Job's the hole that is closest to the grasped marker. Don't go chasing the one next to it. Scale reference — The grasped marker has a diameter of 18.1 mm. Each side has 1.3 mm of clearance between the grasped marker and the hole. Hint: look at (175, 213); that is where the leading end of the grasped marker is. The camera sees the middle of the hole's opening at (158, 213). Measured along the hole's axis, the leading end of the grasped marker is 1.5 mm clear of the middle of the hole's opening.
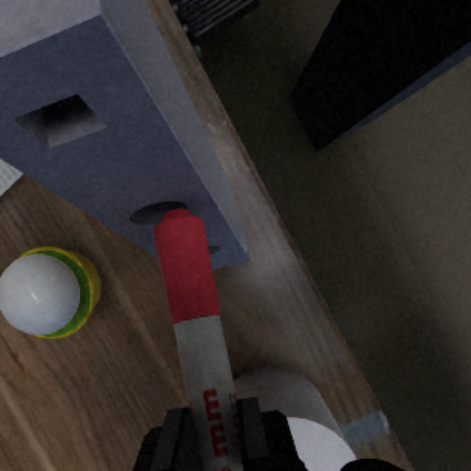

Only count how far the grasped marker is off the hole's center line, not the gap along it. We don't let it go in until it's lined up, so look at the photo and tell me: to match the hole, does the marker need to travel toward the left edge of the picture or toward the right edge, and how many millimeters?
Toward the left edge, 5.8 mm
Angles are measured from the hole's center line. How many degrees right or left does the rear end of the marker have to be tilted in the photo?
2° right.
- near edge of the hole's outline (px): (155, 203)
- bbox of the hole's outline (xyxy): [129, 201, 187, 225]
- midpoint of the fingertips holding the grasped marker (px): (218, 441)
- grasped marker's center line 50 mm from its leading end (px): (203, 355)
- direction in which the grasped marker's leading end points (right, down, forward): [-0.18, -0.96, 0.20]
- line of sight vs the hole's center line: 70°
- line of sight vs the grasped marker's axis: 70°
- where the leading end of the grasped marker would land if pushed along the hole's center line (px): (174, 209)
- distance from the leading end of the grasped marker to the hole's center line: 5.8 mm
